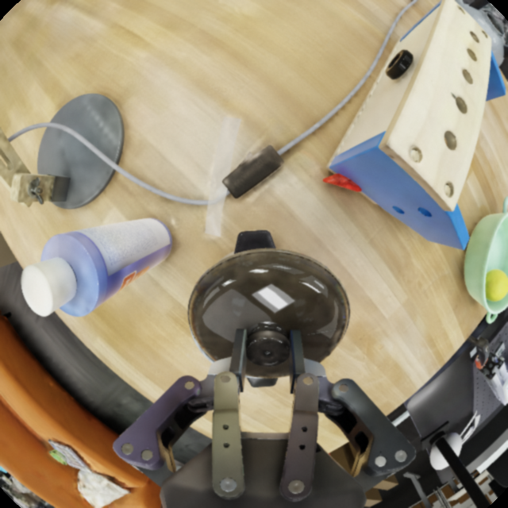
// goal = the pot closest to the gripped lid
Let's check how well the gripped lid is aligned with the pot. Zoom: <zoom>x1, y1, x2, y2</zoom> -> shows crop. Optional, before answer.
<zoom>140, 160, 410, 430</zoom>
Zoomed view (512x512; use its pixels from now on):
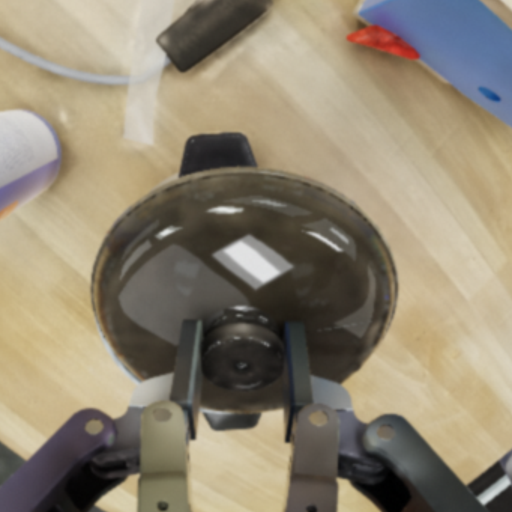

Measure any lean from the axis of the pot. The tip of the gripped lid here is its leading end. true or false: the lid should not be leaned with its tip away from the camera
false

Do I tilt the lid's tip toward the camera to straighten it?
No.

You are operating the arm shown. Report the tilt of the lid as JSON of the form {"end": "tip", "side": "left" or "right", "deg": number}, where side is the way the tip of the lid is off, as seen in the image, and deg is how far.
{"end": "tip", "side": "right", "deg": 6}

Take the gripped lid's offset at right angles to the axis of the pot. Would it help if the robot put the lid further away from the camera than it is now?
Yes

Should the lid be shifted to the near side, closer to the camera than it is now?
No

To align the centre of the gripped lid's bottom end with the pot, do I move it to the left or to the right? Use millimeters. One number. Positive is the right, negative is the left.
-7

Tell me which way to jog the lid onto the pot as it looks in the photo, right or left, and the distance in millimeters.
Left, 7 millimeters
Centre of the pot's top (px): (227, 312)
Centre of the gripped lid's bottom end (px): (244, 308)
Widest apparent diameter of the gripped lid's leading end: 303 px
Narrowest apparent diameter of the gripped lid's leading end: 236 px
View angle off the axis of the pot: 29°
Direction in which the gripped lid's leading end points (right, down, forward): [0.06, -0.41, 0.91]
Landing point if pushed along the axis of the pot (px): (241, 287)
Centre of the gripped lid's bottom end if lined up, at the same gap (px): (229, 335)
